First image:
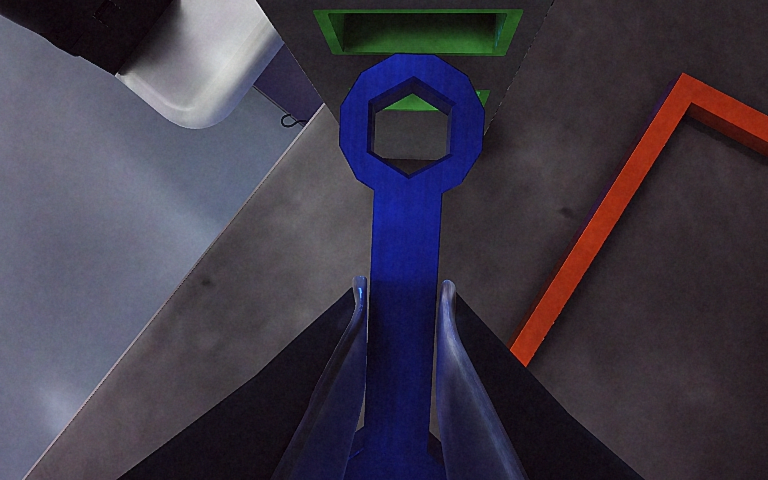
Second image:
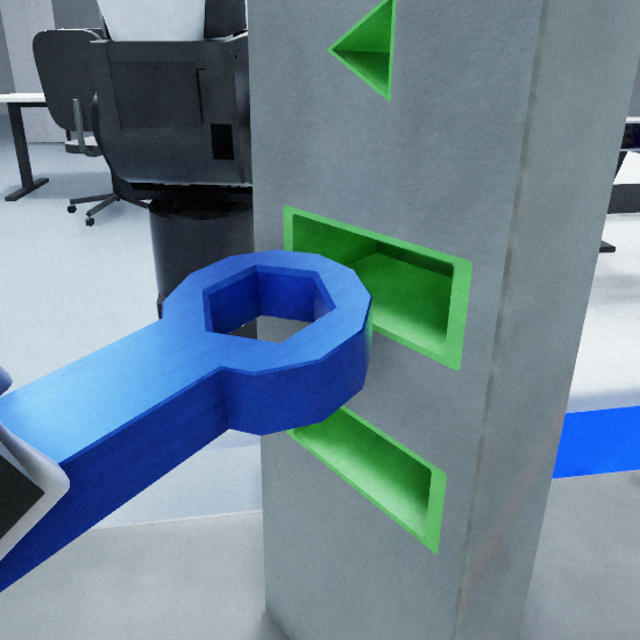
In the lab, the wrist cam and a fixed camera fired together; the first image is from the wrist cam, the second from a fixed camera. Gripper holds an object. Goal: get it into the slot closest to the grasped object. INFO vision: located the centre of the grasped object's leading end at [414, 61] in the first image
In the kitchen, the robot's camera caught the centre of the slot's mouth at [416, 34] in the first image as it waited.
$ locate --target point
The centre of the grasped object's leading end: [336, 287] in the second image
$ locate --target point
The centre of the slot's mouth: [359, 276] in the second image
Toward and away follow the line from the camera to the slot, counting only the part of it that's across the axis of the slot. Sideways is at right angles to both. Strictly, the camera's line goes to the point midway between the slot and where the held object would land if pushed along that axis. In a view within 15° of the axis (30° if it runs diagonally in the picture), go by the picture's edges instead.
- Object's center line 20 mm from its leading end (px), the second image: [238, 345]
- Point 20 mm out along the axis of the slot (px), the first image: [410, 129]
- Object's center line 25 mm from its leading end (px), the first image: [408, 182]
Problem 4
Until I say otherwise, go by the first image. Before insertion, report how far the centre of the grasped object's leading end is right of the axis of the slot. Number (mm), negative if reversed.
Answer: -0.1
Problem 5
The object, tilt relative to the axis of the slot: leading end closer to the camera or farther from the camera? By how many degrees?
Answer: 7 degrees closer
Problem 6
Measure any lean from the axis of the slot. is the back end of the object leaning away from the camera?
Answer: yes
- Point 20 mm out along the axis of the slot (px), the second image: [269, 316]
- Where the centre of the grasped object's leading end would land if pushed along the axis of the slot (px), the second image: [358, 277]
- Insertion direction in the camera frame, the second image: [0.73, -0.21, 0.65]
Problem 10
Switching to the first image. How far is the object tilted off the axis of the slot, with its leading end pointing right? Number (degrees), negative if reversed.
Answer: 0
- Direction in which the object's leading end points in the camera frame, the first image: [0.04, -1.00, -0.09]
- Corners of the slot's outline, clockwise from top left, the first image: [327, 13], [508, 13], [493, 53], [342, 52]
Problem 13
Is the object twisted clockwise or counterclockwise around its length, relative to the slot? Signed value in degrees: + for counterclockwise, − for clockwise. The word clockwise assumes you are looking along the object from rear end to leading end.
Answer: -3
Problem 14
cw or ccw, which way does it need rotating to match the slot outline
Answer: ccw
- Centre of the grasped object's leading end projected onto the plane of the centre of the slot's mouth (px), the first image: [415, 35]
